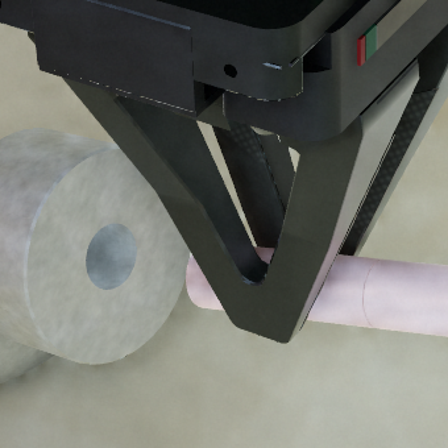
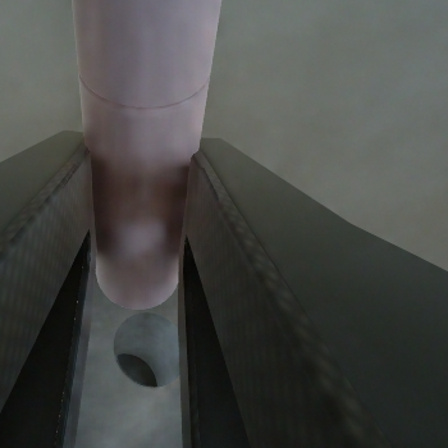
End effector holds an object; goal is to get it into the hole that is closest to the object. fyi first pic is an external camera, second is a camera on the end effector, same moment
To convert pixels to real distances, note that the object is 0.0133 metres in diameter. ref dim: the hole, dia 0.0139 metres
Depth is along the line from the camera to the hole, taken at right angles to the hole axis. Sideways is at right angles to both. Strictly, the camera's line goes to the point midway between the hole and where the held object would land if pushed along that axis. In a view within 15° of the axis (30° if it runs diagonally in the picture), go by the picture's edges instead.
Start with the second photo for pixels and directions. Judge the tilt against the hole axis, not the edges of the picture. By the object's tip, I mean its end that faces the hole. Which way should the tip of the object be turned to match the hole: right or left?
Left

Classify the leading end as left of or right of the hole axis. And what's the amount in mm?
8.1 mm left

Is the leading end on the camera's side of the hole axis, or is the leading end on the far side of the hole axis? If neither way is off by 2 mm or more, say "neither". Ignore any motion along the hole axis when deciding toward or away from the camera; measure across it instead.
neither
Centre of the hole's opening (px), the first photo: (111, 256)
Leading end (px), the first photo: (203, 274)
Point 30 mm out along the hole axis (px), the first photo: (212, 284)
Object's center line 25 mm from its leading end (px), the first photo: (307, 285)
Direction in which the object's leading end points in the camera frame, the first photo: [-0.80, -0.08, 0.59]
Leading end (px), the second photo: (137, 272)
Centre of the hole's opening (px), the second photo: (150, 348)
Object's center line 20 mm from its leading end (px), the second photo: (140, 196)
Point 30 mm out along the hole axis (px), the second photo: (200, 270)
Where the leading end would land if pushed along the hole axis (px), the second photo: (115, 320)
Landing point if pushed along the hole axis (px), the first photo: (140, 257)
